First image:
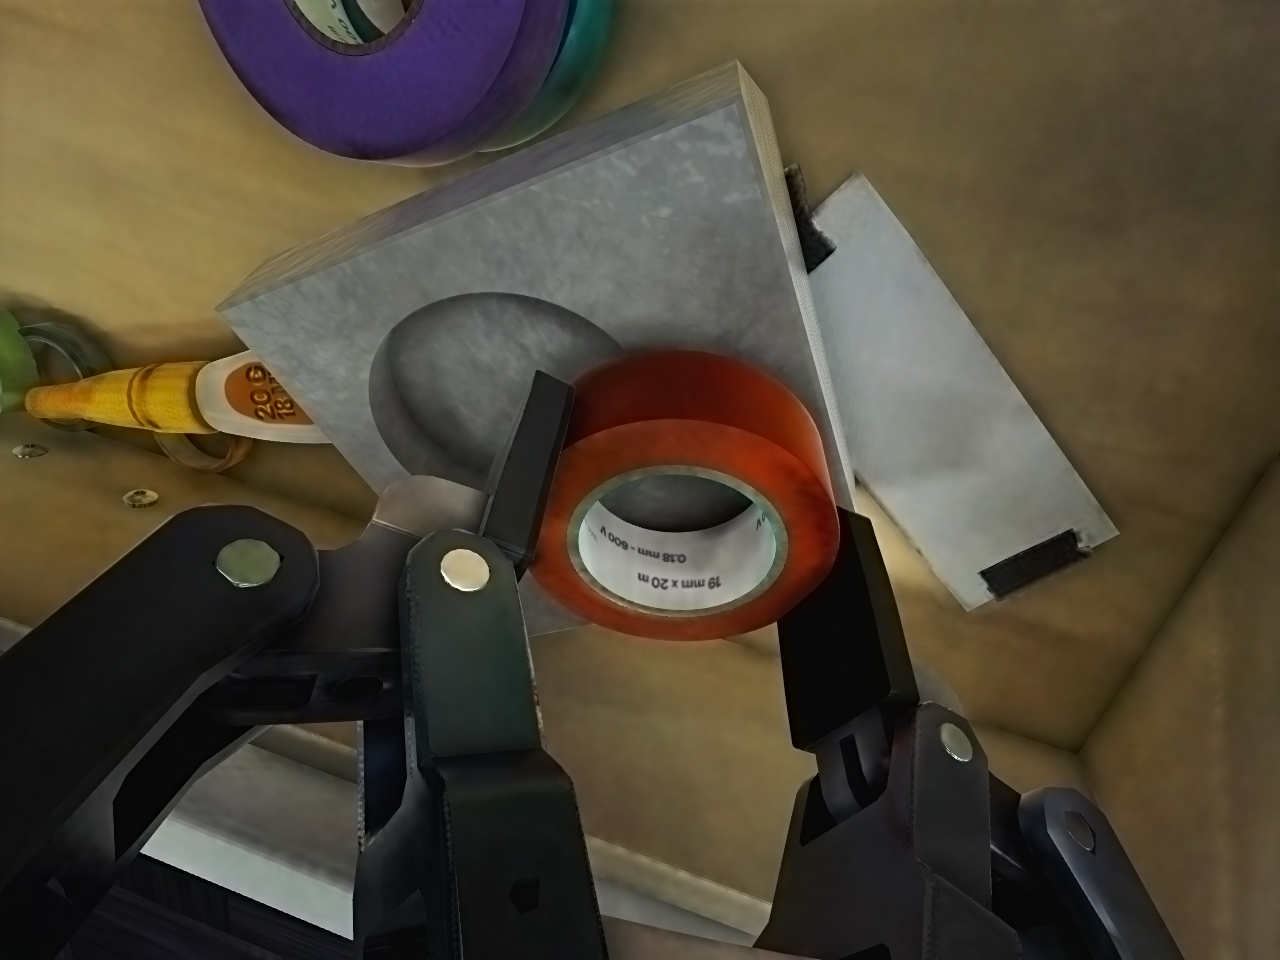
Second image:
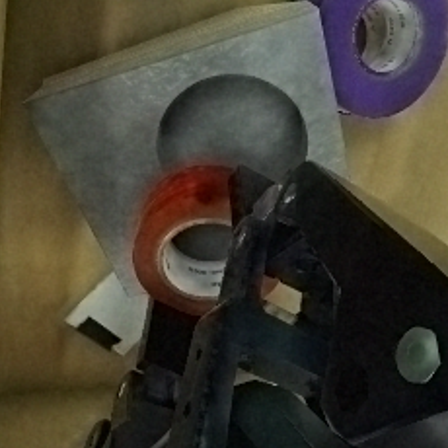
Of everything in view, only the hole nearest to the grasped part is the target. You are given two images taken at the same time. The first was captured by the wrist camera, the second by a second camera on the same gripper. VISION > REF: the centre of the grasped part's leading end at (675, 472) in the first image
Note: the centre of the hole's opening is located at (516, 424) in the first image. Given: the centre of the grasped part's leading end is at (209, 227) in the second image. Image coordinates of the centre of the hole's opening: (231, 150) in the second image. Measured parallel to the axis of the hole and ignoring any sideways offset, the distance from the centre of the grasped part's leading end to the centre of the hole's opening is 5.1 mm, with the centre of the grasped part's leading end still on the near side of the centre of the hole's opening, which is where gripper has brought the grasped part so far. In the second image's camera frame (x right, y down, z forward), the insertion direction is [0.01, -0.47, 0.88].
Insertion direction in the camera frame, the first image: [0.07, -0.68, 0.73]
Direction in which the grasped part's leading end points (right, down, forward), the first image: [0.05, -0.67, 0.74]
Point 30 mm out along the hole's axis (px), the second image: (234, 193)
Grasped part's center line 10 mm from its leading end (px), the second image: (209, 243)
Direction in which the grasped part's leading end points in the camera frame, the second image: [0.00, -0.49, 0.87]
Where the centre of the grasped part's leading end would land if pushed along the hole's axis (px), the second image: (210, 219)
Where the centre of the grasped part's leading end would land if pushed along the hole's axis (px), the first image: (676, 453)
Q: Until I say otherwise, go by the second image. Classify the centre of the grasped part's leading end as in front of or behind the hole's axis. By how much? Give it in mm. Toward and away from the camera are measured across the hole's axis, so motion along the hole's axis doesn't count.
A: 29 mm behind
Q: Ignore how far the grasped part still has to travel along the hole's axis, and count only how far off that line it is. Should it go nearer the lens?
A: Yes
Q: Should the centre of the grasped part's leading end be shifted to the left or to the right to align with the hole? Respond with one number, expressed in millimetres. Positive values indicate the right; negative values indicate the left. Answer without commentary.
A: 8
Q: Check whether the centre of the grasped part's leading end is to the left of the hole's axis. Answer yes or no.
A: Yes
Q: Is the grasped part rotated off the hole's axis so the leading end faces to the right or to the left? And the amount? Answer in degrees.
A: 0 deg
